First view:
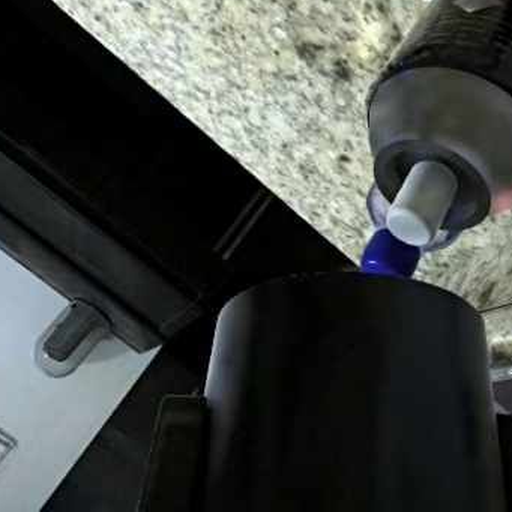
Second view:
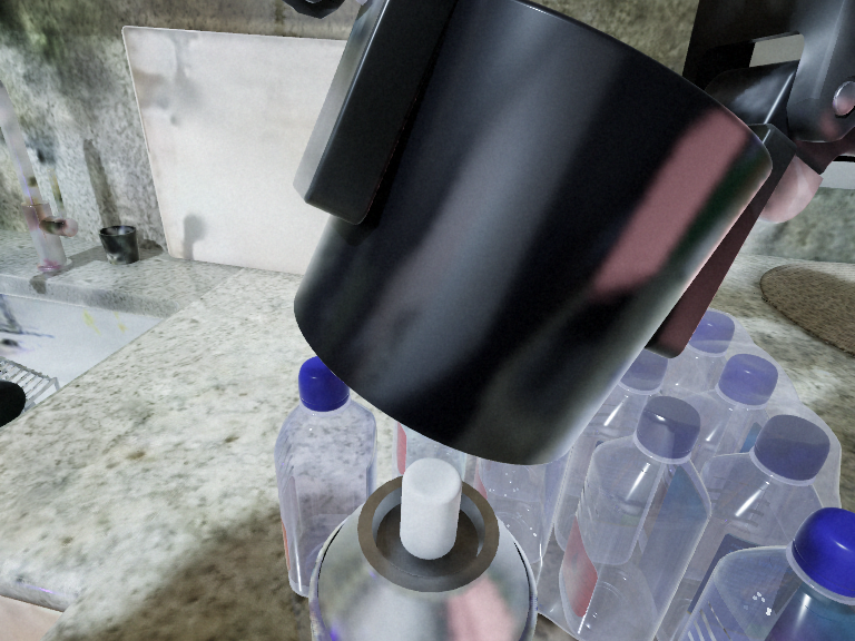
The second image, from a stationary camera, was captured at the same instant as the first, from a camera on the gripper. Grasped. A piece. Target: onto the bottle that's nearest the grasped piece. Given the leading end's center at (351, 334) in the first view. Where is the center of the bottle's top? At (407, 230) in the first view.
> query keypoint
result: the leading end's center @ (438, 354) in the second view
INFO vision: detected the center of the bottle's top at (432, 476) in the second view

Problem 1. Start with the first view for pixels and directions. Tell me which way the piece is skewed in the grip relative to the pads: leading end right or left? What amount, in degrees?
right, 1°
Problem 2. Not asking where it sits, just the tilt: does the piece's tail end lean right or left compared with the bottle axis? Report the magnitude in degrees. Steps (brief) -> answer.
Leading end at (351, 334)
20 mm back along its center line: (348, 445)
If it were straight, that would be at (301, 431)
The difference has a component of 48.2 px right
At about 5.83 px/mm, that's 48.2 / 5.83 = 8.3 mm
Its tail end leans asin(8.3 / 20) = 25° that way, so its leading end points left
So: right, 25°
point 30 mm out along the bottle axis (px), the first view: (349, 343)
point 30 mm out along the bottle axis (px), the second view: (442, 347)
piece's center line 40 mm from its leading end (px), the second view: (565, 131)
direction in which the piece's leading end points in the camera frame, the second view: [-0.45, 0.83, 0.33]
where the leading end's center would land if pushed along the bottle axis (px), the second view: (429, 475)
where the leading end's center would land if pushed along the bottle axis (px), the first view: (406, 228)
